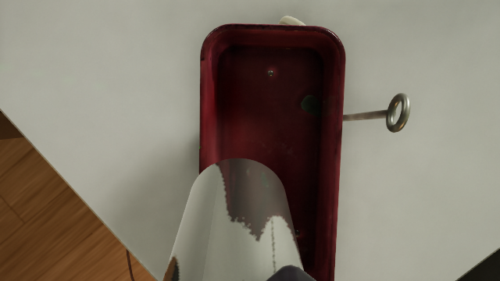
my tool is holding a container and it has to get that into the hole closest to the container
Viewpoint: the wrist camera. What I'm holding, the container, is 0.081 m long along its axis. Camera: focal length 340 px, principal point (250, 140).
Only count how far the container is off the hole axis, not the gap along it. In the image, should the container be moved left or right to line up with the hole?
Right

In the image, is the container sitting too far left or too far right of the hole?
Left

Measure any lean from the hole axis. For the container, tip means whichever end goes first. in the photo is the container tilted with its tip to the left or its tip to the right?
left

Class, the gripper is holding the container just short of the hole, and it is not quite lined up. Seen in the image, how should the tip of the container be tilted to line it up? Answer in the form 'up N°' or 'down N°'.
down 14.5°

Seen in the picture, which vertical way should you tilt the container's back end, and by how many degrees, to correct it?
Up, 14.5°

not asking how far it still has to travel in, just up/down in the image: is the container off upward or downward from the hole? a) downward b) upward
a

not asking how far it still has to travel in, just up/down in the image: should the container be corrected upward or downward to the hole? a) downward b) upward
b

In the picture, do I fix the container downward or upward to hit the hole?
Fix it upward in the picture.
